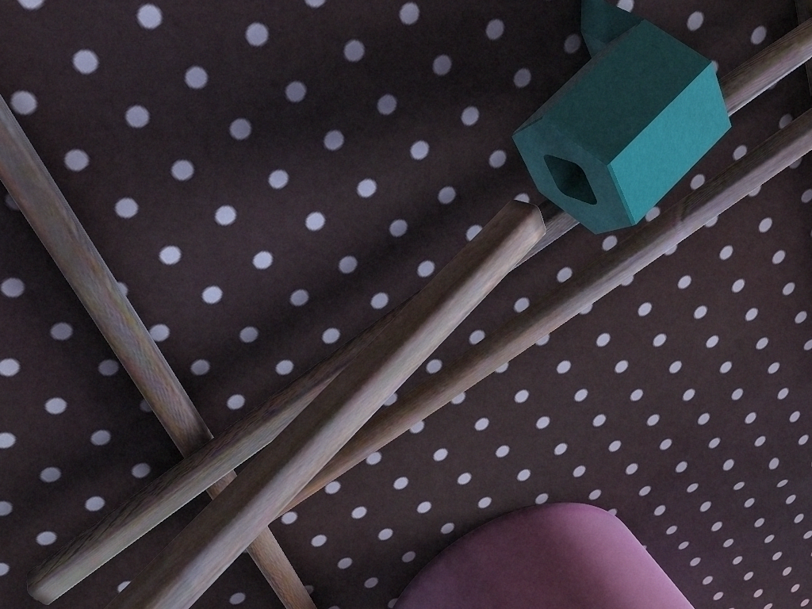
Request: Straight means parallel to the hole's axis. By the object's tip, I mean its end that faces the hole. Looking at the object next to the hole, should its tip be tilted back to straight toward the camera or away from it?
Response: Its tip should be tilted back toward the camera.
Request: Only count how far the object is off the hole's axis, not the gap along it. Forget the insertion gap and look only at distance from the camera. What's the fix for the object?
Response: Move it away from the camera.
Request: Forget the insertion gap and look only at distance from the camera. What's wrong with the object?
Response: Too close to the camera.
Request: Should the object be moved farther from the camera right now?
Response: Yes
